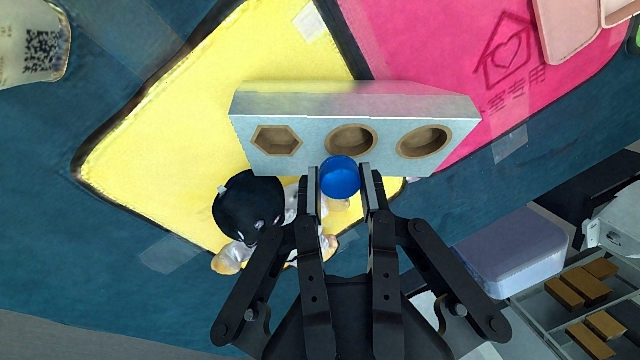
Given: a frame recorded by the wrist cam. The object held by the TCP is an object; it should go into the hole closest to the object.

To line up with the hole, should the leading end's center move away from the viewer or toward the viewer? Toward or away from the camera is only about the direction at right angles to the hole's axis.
toward
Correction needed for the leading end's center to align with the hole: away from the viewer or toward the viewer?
toward
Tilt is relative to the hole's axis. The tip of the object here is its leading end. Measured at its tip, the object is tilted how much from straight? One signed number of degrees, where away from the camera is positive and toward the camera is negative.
+19°
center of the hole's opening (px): (350, 142)
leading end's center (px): (338, 170)
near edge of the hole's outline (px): (349, 126)
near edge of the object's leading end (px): (336, 154)
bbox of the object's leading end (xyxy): [318, 154, 358, 185]
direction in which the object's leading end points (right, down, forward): [0.02, -0.65, 0.76]
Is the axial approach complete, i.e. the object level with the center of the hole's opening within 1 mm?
no
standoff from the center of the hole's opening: 19.8 mm
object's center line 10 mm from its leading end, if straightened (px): (339, 182)
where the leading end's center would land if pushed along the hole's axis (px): (337, 150)
